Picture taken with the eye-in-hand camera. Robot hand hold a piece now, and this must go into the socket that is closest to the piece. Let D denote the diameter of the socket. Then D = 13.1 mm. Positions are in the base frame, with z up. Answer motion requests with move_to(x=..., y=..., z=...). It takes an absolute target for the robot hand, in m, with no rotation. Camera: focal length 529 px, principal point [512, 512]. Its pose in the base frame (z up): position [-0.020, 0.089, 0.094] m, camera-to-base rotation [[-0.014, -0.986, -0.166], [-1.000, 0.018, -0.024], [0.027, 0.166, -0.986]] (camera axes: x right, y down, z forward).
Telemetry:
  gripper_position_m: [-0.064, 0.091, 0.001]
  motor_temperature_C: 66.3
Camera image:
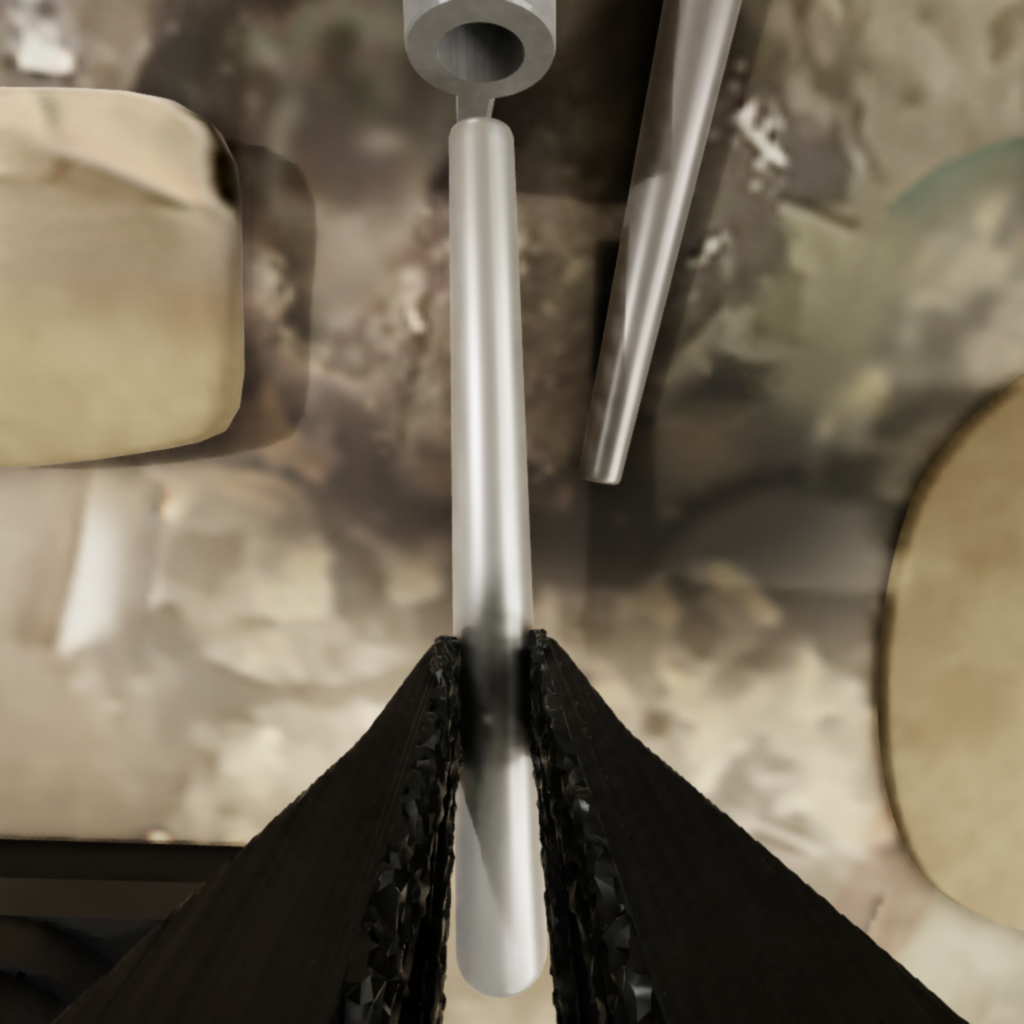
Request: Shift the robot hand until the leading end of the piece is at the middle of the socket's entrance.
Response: move_to(x=-0.055, y=0.091, z=0.005)
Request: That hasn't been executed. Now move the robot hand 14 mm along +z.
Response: move_to(x=-0.064, y=0.091, z=0.015)
